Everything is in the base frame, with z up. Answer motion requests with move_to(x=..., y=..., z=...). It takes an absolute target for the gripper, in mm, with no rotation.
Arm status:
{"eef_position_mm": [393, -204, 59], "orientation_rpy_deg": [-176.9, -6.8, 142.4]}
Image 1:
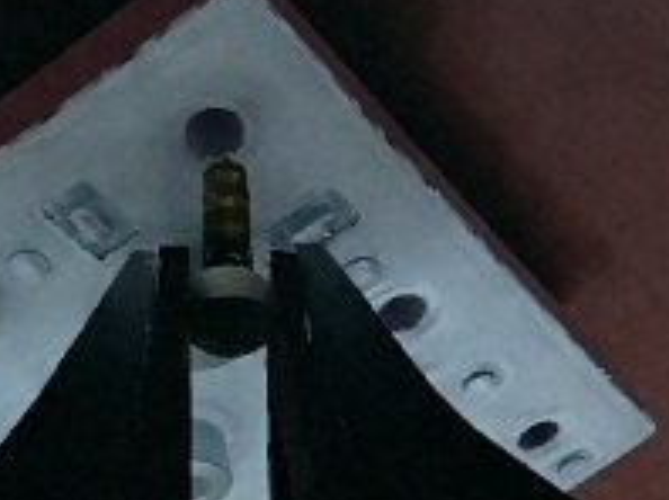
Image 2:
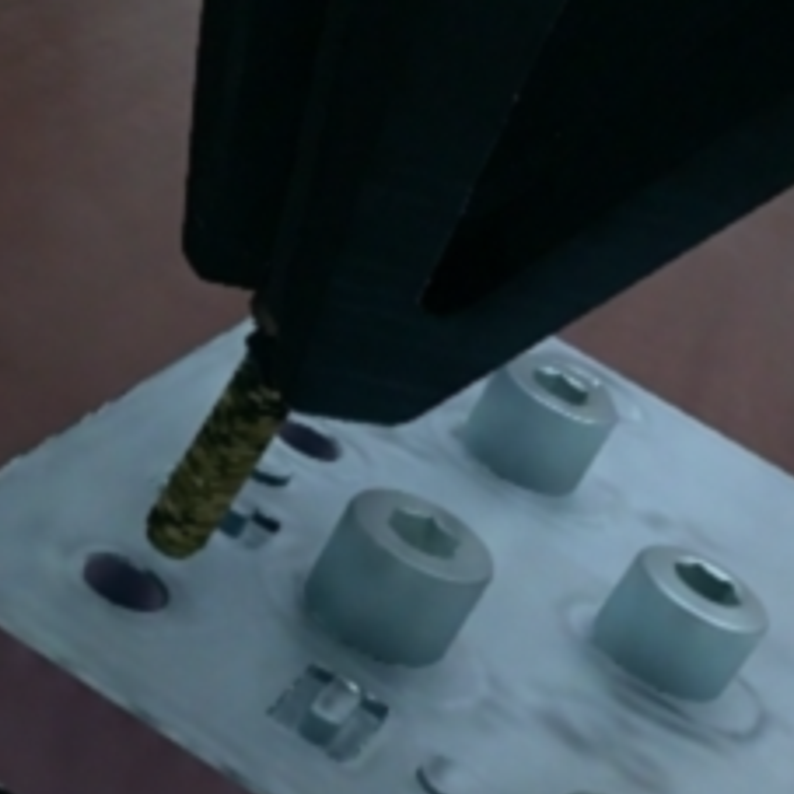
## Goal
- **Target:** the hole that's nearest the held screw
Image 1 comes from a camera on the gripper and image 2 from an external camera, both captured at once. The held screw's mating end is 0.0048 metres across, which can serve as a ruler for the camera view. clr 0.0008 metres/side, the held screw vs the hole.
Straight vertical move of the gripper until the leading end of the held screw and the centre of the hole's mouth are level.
move_to(x=393, y=-204, z=56)
